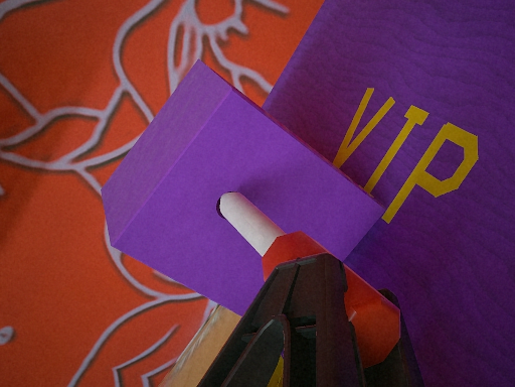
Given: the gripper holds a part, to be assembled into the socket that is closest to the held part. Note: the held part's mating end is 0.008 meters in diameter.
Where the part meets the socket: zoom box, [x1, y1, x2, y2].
[160, 150, 270, 260]
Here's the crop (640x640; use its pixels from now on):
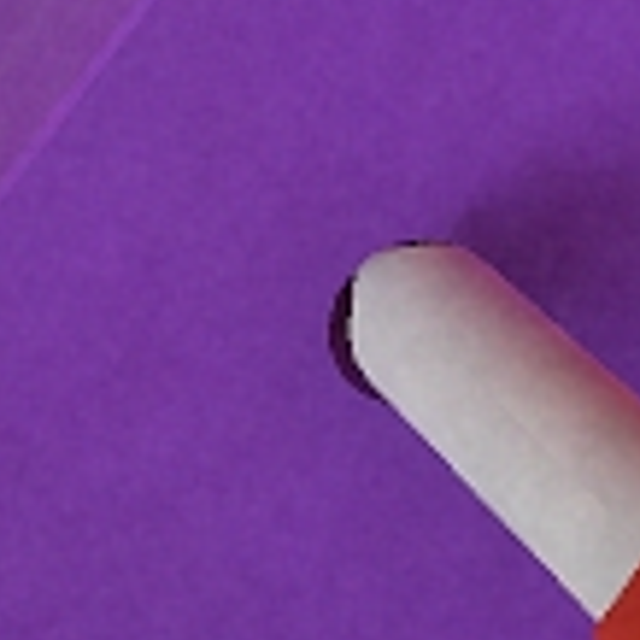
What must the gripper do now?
Swing the part's rear end 4° left and 4° down in the image, pivoting on its leading end. Move the part 2.8 mm right and 4.9 mm down in the image. Then push it straight in.
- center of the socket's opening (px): x=416, y=323
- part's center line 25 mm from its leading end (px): x=576, y=464
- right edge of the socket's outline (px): x=504, y=312
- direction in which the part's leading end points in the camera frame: [-0.37, -0.31, 0.87]
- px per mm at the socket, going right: 18.7
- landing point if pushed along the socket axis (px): x=363, y=244
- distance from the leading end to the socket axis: 5.6 mm
